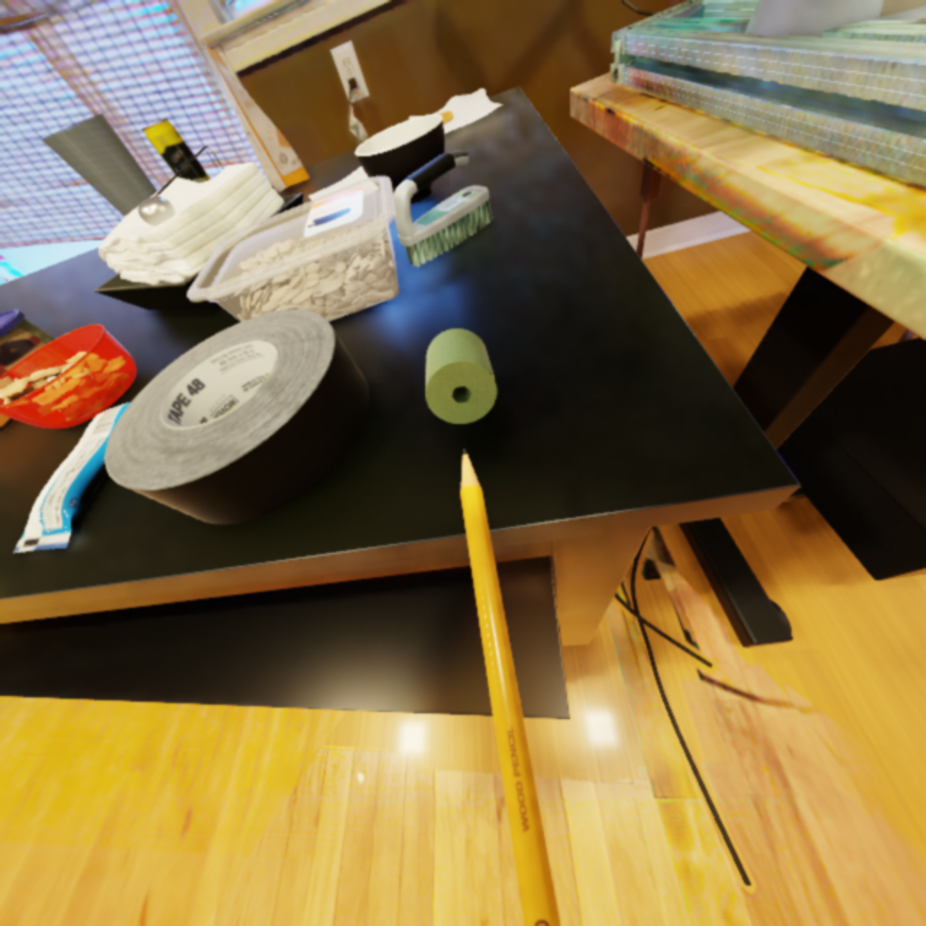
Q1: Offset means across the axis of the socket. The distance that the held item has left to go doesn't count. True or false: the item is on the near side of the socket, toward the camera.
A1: True

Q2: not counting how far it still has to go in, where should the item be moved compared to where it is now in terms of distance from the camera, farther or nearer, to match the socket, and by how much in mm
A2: farther, 3.7 mm

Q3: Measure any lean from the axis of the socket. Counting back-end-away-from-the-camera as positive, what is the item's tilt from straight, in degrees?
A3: 20 degrees

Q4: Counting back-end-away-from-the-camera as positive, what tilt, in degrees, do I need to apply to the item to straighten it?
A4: -20 degrees

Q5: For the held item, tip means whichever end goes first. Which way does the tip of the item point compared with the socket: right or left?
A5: Left

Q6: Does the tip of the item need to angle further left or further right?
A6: Further right

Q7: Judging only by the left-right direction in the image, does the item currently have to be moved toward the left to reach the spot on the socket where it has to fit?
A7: No

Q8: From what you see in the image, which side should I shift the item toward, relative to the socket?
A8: The right
